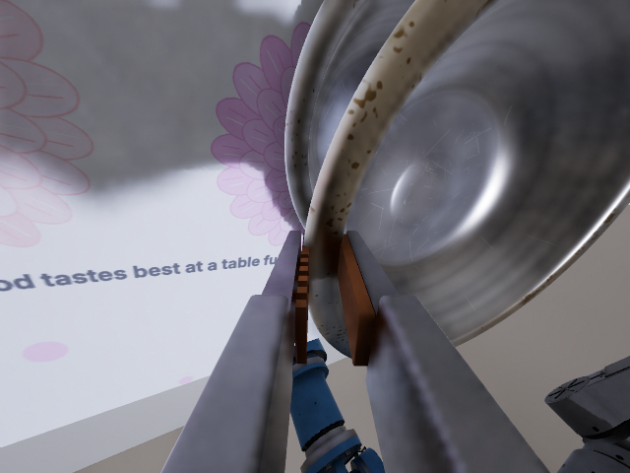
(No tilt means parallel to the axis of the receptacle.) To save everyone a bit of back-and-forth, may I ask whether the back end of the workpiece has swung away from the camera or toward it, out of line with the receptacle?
Toward
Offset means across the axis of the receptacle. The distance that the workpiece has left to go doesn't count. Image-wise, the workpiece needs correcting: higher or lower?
Higher
